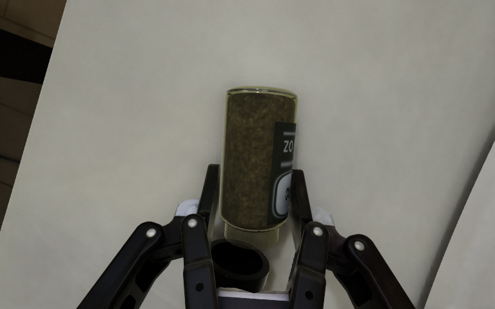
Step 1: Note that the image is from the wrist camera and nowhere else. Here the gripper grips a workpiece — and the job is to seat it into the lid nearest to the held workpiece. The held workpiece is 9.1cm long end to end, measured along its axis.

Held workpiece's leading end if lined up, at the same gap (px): (243,233)
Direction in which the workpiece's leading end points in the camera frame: [-0.07, 0.99, 0.13]
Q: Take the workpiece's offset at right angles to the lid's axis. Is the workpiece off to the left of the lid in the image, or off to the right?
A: It's off to the right.
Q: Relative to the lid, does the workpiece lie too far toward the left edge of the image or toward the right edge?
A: It lies too far toward the right edge.
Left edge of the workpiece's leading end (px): (225,232)
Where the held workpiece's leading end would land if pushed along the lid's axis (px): (244,258)
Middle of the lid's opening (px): (237,256)
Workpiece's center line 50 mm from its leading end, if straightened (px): (271,161)
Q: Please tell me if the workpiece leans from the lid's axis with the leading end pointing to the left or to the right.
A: Right
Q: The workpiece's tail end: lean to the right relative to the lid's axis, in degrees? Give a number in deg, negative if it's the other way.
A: -10
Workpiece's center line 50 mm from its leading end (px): (256,159)
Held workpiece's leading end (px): (251,235)
